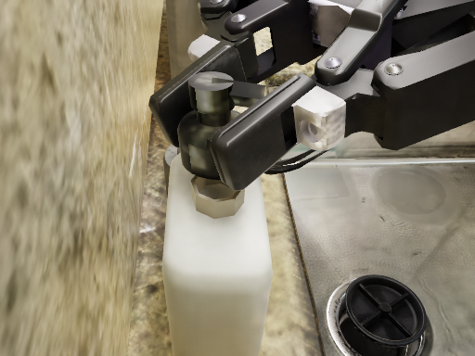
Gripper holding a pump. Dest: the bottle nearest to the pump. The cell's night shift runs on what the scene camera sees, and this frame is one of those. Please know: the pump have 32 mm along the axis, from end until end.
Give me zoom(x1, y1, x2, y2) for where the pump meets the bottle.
zoom(150, 60, 340, 250)
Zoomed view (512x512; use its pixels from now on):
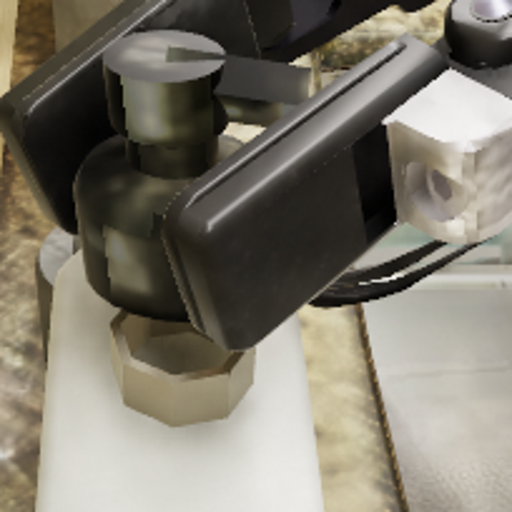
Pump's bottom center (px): (182,269)
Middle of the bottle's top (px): (182,330)
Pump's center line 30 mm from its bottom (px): (163,58)
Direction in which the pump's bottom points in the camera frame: [0.05, 0.78, 0.62]
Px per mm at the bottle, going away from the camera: 5.2
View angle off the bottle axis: 45°
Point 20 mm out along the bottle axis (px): (183,216)
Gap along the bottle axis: 11 mm
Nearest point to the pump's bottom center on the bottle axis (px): (182,272)
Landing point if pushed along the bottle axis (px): (182,327)
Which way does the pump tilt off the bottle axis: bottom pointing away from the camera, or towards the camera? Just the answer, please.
Towards
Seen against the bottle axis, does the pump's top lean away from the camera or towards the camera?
Away
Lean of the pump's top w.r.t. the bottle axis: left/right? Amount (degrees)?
Left, 4°
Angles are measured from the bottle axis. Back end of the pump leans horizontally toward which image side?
Left
